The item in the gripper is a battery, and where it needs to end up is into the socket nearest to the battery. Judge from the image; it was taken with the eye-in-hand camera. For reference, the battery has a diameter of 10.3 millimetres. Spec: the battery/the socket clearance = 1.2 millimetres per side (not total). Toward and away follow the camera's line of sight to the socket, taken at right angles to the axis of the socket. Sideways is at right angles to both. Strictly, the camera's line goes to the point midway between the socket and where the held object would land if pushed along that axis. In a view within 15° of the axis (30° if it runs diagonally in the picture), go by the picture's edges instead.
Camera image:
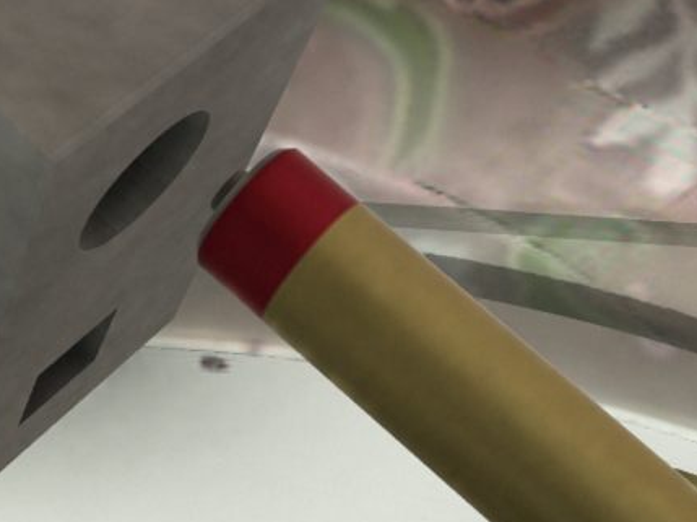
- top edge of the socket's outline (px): (208, 112)
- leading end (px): (227, 187)
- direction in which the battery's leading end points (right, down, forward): [-0.76, -0.61, 0.24]
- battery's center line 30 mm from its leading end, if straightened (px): (563, 497)
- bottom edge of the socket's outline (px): (81, 250)
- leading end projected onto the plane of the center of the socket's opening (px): (178, 143)
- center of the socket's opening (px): (145, 180)

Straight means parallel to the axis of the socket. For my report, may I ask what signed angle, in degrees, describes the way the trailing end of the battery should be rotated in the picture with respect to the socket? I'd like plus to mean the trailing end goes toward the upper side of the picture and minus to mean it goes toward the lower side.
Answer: -2°
